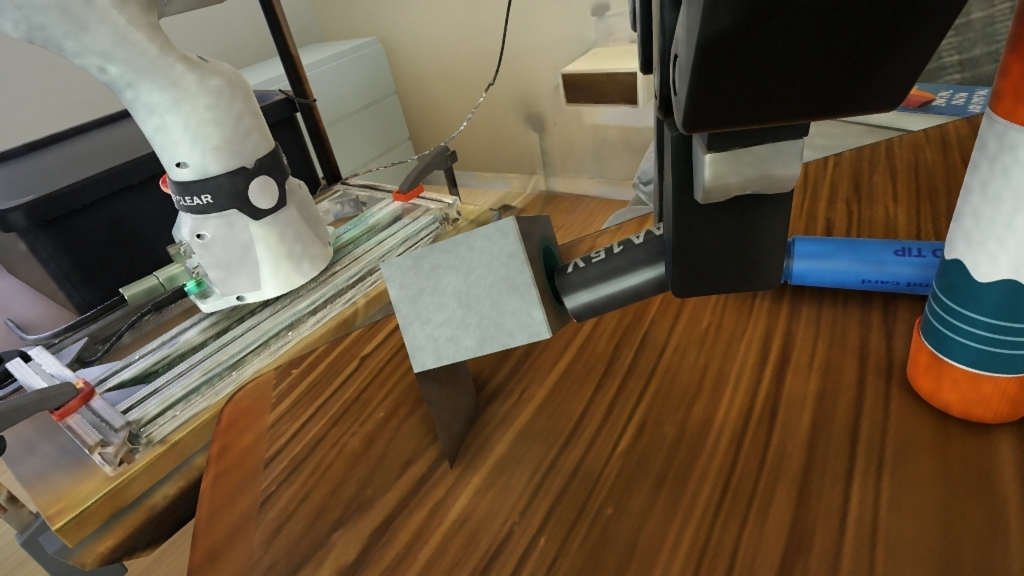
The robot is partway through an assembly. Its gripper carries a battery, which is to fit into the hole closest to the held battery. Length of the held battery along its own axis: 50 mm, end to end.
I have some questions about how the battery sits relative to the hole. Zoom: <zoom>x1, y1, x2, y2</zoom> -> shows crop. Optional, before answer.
<zoom>480, 170, 700, 390</zoom>
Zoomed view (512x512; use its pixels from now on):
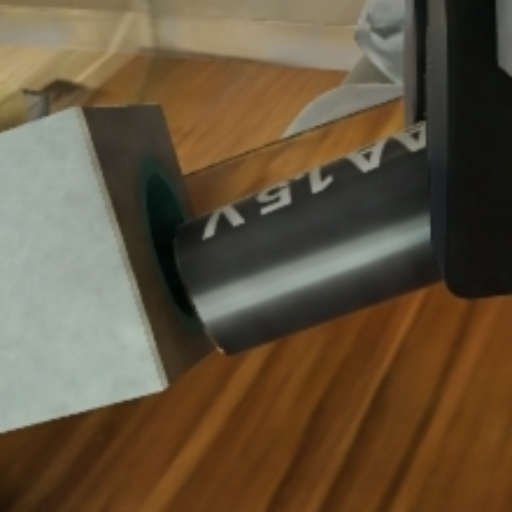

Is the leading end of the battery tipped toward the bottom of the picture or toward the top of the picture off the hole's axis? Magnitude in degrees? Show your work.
Leading end at x=199, y=291
20 mm back along its center line: x=378, y=220
If it were straight, that would be at x=384, y=238
The difference has a component of 19.1 px toward the top of the picture
At about 9.99 px/mm, that's 19.1 / 9.99 = 1.9 mm
Its tail end leans asin(1.9 / 20) = 5° that way, so its leading end points toward the bottom of the picture
Answer: down, 5°

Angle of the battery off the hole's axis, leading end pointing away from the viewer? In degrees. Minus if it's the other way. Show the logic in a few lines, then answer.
If it were straight, the battery would be seen about 74° from end-on
It's seen about 75° from end-on
Its tail end leans 75 - 74 = 1° away from the viewer, so its leading end points toward the viewer
Answer: -1

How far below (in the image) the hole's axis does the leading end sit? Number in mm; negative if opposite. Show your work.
Leading end at x=199, y=291, hole at x=172, y=244
Gap along the axis ≈ 2.6 mm
Pushed straight in, it lands at x=176, y=298
Its miss has a component of 52.5 px toward the bottom of the picture
Scale that way ≈ 9.28 px/mm
Offset = 52.5 / 9.28 = 5.7 mm
Answer: 5.7

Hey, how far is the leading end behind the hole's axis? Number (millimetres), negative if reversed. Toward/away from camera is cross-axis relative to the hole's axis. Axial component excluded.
-4.3

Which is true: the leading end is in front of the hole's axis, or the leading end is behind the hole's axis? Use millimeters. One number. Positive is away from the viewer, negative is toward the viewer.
-4.3
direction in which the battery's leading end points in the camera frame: [-0.87, 0.36, 0.34]
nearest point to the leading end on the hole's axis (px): x=194, y=237
